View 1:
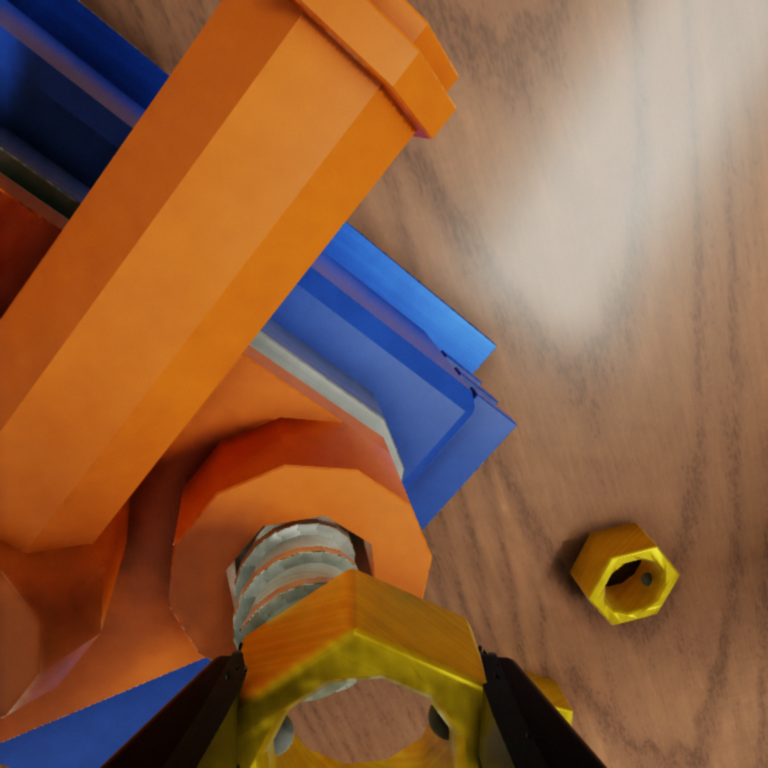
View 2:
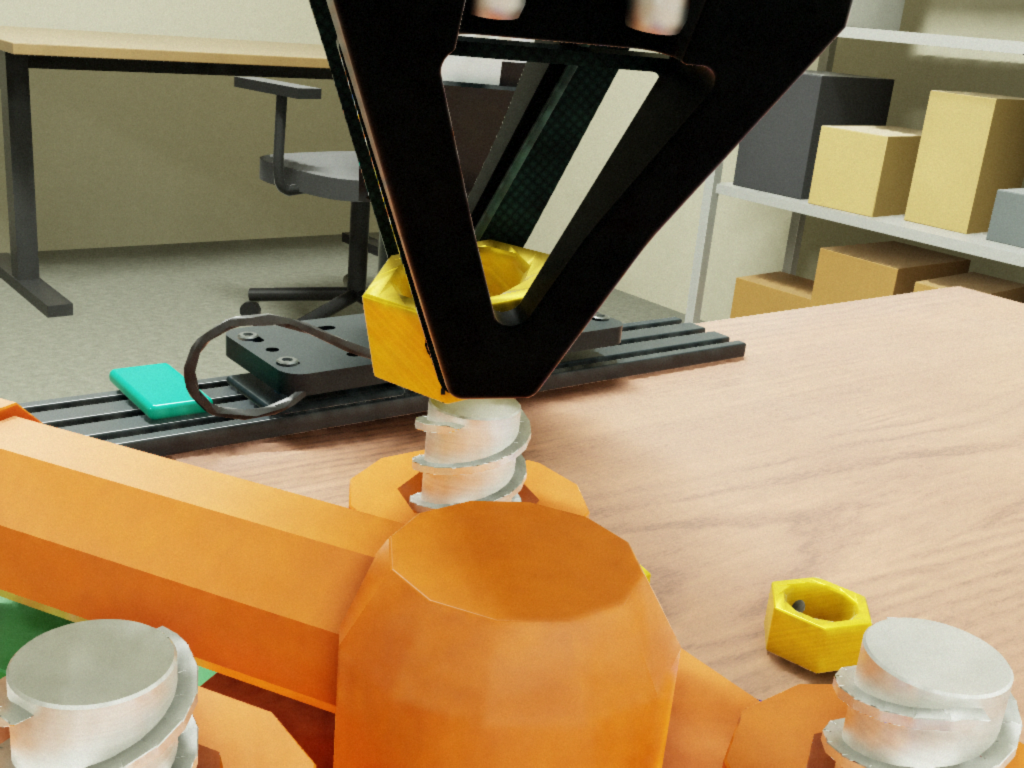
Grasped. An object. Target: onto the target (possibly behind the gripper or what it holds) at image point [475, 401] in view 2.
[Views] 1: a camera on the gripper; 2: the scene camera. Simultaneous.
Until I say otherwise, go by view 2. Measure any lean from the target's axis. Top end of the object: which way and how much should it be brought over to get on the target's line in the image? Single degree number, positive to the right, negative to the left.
9°

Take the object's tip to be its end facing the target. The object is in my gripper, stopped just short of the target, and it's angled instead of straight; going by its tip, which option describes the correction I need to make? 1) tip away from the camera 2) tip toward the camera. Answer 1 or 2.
2

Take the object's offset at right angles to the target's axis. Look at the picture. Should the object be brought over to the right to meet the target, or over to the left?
right

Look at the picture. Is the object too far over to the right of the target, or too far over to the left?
left

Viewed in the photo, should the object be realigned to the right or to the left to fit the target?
Right

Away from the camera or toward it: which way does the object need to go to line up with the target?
toward

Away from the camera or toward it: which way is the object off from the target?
away
